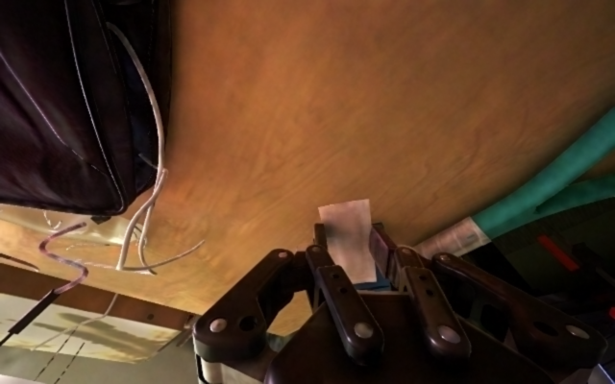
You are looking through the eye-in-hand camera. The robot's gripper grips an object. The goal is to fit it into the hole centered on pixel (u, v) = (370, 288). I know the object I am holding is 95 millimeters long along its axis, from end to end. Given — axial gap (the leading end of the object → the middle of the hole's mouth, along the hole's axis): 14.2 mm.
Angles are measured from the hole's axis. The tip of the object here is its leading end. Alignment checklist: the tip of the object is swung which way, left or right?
left

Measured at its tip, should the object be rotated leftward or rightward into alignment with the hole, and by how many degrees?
Rightward, 4°

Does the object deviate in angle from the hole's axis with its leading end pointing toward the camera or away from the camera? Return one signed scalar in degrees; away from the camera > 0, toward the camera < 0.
-6

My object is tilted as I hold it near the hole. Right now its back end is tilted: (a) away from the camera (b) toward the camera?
a

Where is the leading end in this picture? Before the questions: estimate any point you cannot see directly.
(357, 283)

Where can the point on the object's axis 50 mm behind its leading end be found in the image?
(350, 247)

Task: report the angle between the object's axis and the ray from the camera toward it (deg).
33°

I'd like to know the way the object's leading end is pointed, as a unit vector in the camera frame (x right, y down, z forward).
[0.22, 0.82, 0.53]

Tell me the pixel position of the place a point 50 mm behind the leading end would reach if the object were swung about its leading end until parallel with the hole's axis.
(347, 253)

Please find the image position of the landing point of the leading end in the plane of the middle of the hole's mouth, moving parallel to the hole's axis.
(359, 290)
